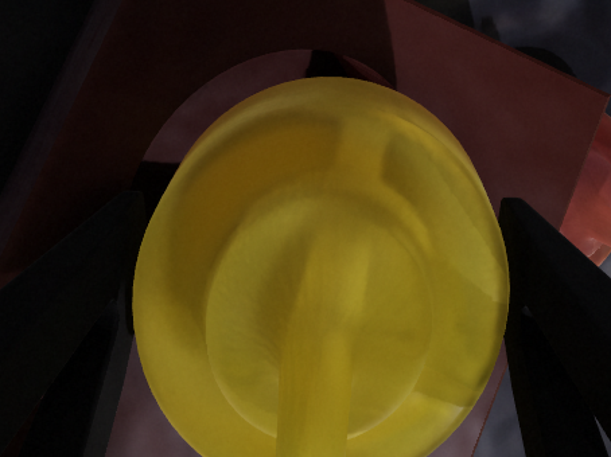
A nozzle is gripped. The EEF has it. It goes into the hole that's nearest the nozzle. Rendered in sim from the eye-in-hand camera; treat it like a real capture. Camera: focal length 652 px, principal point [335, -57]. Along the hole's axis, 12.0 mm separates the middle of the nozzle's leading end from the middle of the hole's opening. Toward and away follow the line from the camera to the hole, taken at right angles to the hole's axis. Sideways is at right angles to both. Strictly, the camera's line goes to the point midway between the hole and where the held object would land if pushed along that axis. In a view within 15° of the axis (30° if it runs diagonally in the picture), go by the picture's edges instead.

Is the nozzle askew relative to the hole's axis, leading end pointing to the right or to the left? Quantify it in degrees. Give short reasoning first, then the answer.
Leading end at [323, 246]
30 mm back along its center line: [316, 372]
If it were straight, that would be at [411, 368]
The difference has a component of 80.8 px to the left
At about 9.04 px/mm, that's 80.8 / 9.04 = 8.9 mm
Its tail end leans asin(8.9 / 30) = 17° that way, so its leading end points to the right
Answer: Right, 17°

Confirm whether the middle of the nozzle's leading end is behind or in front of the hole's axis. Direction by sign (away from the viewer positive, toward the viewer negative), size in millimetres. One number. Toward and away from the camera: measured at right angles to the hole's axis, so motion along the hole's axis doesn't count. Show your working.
Leading end at [323, 246], hole at [287, 213]
Gap along the axis ≈ 12.0 mm
Pushed straight in, it lands at [299, 214]
Its miss has a component of 8.9 px away from the viewer
Scale that way ≈ 4.98 px/mm
Offset = 8.9 / 4.98 = 1.8 mm
Answer: +1.8

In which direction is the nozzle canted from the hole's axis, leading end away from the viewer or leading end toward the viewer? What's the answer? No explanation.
Away

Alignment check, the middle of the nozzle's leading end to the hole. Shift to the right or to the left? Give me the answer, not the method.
Left

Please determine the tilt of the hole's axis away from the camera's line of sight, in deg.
31°

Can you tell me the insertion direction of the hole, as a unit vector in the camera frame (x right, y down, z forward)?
[-0.37, -0.05, 0.93]

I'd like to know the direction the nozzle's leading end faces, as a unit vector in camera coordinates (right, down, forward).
[0.01, -0.02, 1.00]
